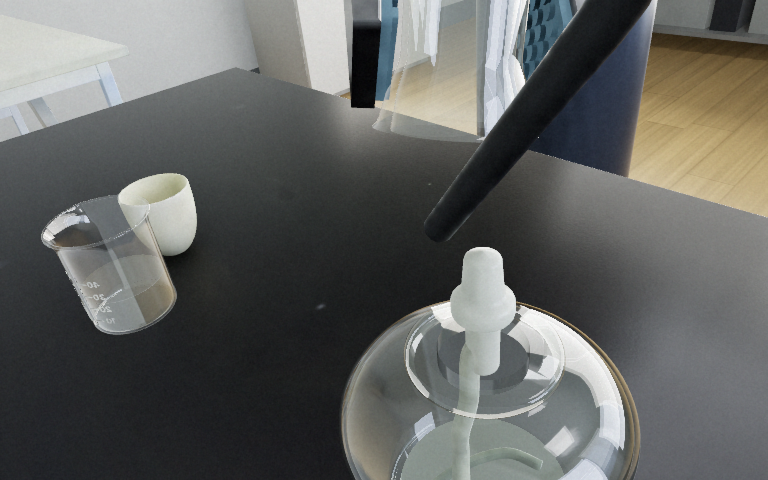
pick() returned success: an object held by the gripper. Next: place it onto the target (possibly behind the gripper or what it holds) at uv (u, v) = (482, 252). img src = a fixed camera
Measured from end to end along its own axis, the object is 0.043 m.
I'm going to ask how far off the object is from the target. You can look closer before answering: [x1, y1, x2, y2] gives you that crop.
[290, 0, 700, 410]
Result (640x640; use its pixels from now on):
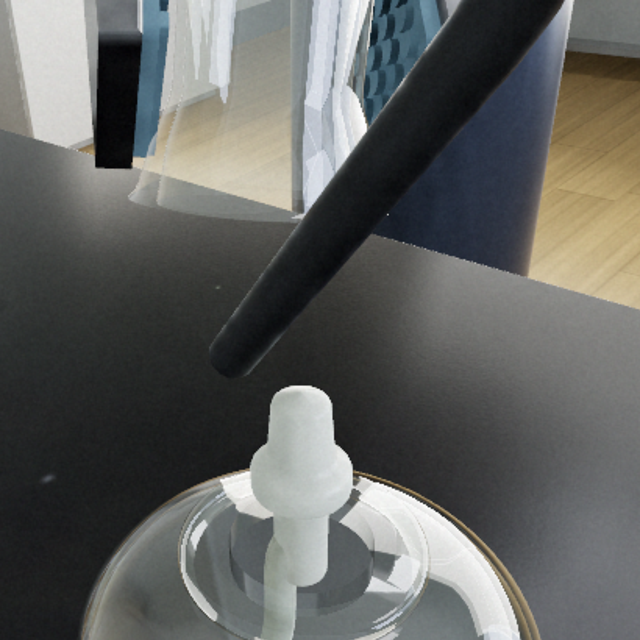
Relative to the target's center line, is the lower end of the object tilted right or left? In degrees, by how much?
6° left
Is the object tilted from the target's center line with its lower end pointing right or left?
Left
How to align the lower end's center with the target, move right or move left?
Right
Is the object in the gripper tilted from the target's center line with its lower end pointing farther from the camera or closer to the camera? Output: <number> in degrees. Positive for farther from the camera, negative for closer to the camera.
-16
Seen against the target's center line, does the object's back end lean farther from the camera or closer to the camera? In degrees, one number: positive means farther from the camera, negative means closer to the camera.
16
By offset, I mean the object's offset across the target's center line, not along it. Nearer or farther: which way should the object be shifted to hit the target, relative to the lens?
Farther
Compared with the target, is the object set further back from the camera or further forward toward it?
Further forward
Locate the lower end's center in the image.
(256, 207)
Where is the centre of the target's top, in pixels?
(300, 394)
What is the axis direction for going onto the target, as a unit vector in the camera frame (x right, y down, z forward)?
[0.10, 0.83, 0.55]
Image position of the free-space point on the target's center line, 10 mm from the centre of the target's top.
(300, 343)
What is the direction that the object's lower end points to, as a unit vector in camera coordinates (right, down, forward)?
[-0.05, 0.95, 0.31]
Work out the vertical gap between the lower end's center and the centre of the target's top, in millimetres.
38
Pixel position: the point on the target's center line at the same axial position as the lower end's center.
(300, 178)
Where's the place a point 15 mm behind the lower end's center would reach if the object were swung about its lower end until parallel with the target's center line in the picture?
(253, 95)
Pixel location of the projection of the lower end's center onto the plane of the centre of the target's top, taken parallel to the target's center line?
(262, 430)
